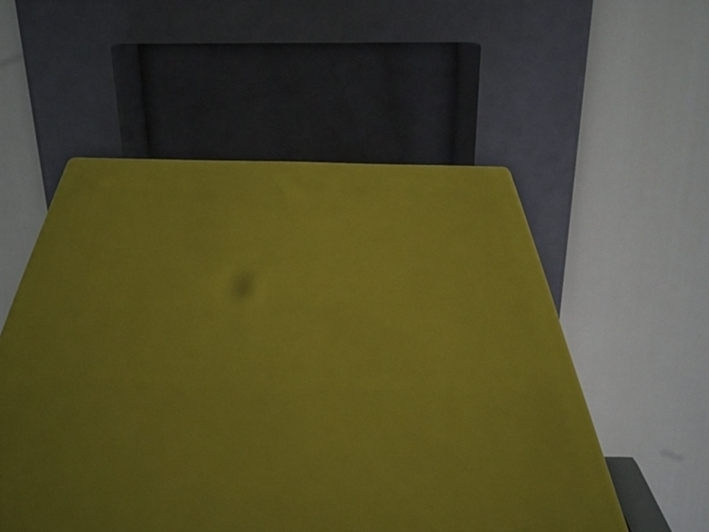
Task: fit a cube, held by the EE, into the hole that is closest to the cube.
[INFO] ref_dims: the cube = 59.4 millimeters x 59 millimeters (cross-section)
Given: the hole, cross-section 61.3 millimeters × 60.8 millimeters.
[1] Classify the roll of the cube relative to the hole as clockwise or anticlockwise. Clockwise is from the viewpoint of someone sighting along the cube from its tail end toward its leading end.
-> clockwise
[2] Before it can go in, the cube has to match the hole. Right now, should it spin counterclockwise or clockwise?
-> counterclockwise
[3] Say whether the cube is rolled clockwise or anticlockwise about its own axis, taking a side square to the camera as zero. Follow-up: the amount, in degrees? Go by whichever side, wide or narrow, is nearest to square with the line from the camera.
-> 0 deg
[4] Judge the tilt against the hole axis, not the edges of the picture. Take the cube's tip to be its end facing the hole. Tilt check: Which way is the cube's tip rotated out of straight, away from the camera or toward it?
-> The tip is rotated 25° toward the camera.
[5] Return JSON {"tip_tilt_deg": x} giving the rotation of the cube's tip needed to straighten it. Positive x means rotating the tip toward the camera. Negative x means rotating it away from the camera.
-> {"tip_tilt_deg": -25}
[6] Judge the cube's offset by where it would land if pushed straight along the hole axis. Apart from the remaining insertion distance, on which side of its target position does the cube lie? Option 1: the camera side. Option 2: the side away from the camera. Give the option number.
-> 2
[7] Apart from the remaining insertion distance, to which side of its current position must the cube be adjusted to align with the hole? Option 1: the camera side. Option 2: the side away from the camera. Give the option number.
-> 1
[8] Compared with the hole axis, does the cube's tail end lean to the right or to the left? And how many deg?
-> right, 1 deg
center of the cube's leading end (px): [293, 306]
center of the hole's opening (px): [303, 222]
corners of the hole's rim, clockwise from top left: [109, 43], [481, 41], [462, 369], [148, 379]
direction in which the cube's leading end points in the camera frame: [-0.05, -0.71, 0.70]
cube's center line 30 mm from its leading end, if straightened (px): [288, 402]
